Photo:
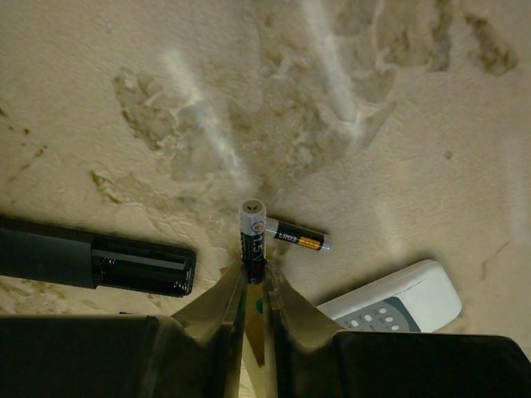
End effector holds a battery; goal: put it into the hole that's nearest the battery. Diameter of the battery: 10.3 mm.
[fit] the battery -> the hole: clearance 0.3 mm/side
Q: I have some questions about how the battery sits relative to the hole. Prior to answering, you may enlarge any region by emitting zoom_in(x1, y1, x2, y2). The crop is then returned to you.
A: zoom_in(200, 200, 340, 340)
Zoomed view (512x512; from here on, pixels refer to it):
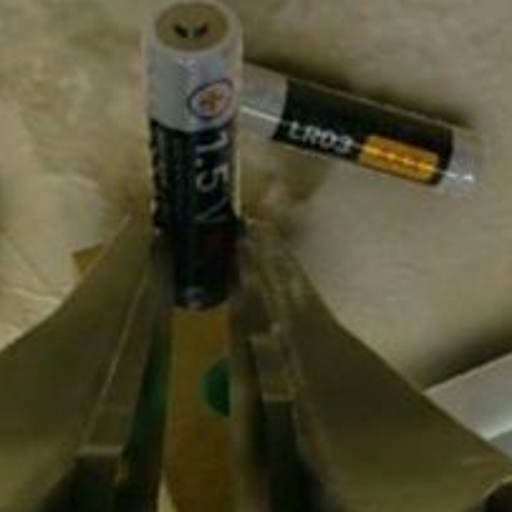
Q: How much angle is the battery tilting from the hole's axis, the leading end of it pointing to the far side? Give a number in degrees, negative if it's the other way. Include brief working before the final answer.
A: If it were straight, the battery would be seen about 44° from end-on
It's seen about 36° from end-on
Its rear end leans 44 - 36 = 8° to the near side, so its leading end points to the far side
Answer: 8
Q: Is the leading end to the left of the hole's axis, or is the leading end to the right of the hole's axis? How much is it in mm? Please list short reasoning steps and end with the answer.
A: Leading end at (197,278), hole at (242,386)
Gap along the axis ≈ 23.0 mm
Pushed straight in, it lands at (197,399)
Its miss has a component of 44.0 px left
Scale that way ≈ 7.25 px/mm
Offset = 44.0 / 7.25 = 6.1 mm
Answer: left, 6.1 mm
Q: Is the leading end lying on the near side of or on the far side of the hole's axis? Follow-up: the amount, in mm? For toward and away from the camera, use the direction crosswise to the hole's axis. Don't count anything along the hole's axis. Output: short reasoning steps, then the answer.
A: Leading end at (197,278), hole at (242,386)
Gap along the axis ≈ 23.0 mm
Pushed straight in, it lands at (197,399)
Its miss has a component of 13.8 px to the near side
Scale that way ≈ 5.93 px/mm
Offset = 13.8 / 5.93 = 2.3 mm
Answer: near side, 2.3 mm
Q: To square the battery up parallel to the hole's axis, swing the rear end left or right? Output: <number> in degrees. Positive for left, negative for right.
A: 0
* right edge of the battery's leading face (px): (237,279)
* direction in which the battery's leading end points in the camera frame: [-0.01, 0.76, 0.65]
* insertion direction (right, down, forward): [-0.01, 0.85, 0.53]
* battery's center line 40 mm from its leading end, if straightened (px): (195,13)
